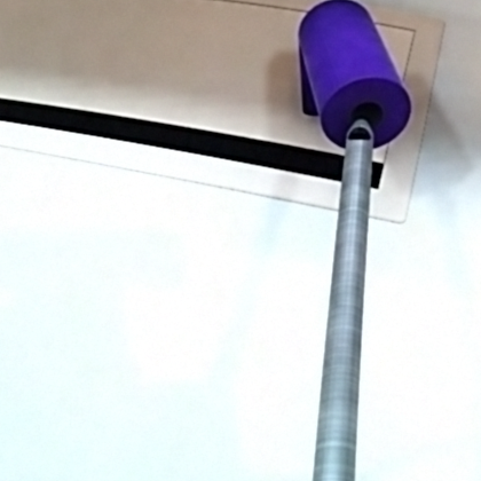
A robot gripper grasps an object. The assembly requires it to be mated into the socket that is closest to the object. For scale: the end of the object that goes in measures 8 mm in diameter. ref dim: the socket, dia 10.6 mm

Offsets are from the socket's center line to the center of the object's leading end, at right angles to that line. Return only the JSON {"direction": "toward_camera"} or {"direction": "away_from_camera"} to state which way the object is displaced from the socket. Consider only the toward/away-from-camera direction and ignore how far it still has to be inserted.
{"direction": "toward_camera"}
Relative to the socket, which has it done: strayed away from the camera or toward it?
toward
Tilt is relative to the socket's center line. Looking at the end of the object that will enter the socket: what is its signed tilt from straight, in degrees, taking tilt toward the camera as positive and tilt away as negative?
-7°
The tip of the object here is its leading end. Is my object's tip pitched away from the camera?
Yes.
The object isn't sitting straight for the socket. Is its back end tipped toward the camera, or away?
Toward
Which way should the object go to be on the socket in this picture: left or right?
right
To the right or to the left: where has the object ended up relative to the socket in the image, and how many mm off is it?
To the left, 2.6 mm
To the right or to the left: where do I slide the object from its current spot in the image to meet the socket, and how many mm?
To the right, 2.6 mm
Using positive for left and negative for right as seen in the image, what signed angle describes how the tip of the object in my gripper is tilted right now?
-13°
